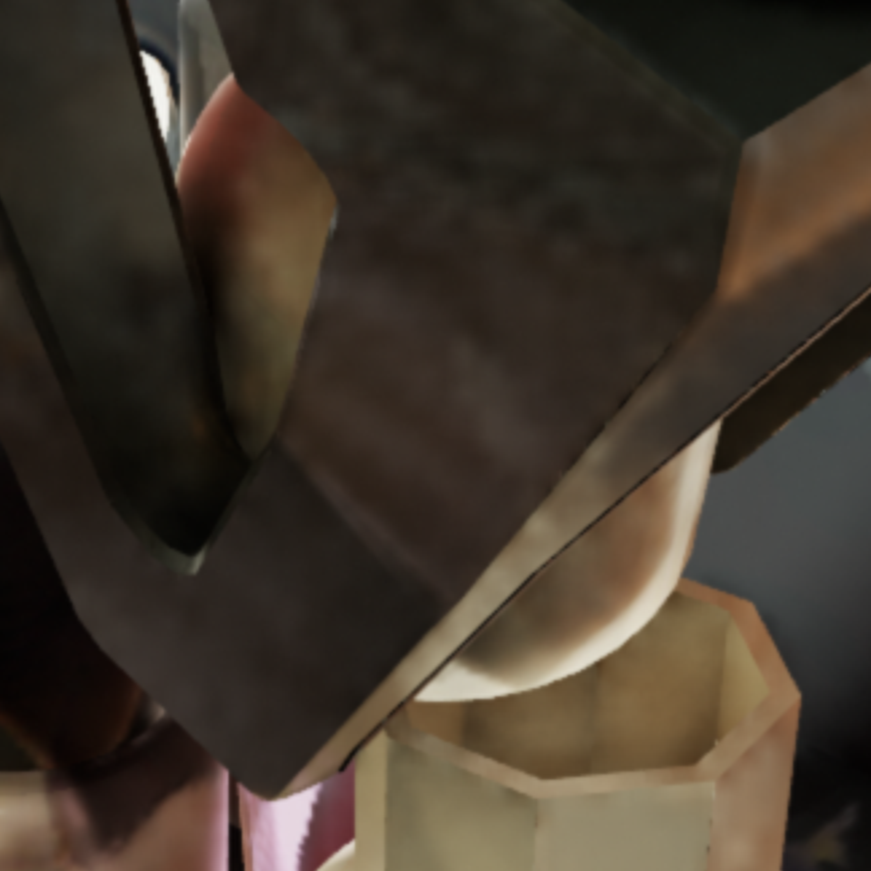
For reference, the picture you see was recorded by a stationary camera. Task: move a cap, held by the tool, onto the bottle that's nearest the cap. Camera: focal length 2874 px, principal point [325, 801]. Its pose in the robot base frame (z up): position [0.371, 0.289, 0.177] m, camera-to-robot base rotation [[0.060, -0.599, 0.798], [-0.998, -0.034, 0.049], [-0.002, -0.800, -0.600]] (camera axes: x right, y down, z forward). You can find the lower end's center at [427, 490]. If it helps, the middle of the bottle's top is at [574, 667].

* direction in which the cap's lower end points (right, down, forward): [-0.06, 0.57, 0.82]
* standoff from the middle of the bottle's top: 7.9 mm
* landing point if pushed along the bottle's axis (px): [424, 622]
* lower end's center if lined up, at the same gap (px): [582, 534]
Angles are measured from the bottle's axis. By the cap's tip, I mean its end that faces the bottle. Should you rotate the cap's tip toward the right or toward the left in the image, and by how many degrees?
Toward the right, 5°
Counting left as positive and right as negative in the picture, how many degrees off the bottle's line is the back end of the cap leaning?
-5°
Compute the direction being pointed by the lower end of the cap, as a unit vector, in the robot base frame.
[0.30, 0.08, -0.95]
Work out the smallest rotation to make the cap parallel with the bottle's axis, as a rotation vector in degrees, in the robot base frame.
[-5, 18, 0]
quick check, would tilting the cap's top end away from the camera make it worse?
no
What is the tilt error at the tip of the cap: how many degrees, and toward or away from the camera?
18° away from the camera
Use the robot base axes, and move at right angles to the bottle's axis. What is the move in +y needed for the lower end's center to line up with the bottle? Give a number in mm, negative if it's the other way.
-7.7
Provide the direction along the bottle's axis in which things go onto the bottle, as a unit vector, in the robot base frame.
[0.00, 0.00, -1.00]
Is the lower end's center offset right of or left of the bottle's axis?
left
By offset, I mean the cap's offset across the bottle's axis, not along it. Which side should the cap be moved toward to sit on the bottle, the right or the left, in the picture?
right
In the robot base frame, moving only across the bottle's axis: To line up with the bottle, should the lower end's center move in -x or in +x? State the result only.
-x
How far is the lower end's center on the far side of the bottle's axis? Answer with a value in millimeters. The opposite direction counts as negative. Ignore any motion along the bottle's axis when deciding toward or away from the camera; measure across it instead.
3.6
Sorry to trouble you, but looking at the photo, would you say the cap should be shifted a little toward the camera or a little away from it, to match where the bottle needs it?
toward
